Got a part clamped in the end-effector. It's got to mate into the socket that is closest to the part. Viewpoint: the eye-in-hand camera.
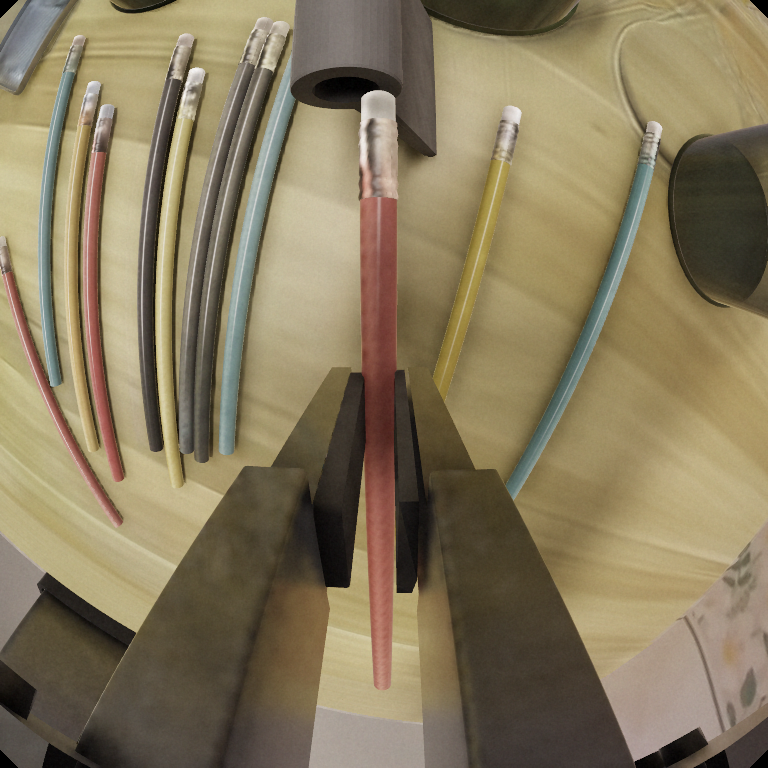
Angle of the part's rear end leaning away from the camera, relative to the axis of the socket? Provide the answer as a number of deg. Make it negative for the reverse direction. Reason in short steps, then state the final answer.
If it were straight, the part would be seen about 66° from end-on
It's seen about 63° from end-on
Its rear end leans 66 - 63 = 3° nearer to the camera, so its leading end points further from the camera
Final answer: -3
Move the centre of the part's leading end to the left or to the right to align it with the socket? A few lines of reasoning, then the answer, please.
Leading end at (378, 95), socket at (346, 90)
Gap along the axis ≈ 1.2 mm
Pushed straight in, it lands at (378, 90)
Its miss has a component of 32.1 px to the right
Scale that way ≈ 5.11 px/mm
Offset = 32.1 / 5.11 = 6.3 mm
Final answer: left
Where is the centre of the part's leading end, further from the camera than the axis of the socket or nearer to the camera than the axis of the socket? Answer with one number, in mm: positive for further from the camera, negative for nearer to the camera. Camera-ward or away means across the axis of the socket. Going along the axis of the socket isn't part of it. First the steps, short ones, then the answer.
Leading end at (378, 95), socket at (346, 90)
Gap along the axis ≈ 1.2 mm
Pushed straight in, it lands at (378, 90)
Its miss has a component of 0.4 px further from the camera
Scale that way ≈ 1.93 px/mm
Offset = 0.4 / 1.93 = 0.2 mm
Final answer: +0.2
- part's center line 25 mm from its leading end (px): (378, 211)
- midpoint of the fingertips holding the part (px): (379, 402)
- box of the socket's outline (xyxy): [312, 76, 380, 102]
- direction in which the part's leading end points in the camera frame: [0.00, -0.95, -0.30]
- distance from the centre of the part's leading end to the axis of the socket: 6.3 mm
